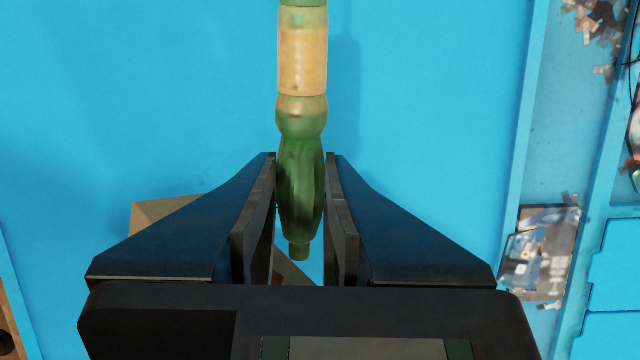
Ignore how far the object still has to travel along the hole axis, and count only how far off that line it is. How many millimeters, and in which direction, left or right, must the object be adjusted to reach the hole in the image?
10.1 mm, left
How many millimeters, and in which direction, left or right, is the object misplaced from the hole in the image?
10.1 mm, right
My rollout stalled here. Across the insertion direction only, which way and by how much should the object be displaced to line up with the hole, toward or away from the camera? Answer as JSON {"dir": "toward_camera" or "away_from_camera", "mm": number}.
{"dir": "toward_camera", "mm": 1.4}
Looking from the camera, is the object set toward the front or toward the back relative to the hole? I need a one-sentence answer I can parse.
It is set toward the back.
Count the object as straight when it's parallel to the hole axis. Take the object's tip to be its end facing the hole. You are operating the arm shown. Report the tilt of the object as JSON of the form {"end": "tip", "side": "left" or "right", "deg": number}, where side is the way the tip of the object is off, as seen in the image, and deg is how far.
{"end": "tip", "side": "right", "deg": 12.8}
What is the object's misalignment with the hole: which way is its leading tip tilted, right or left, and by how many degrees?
Right, 12.8 degrees
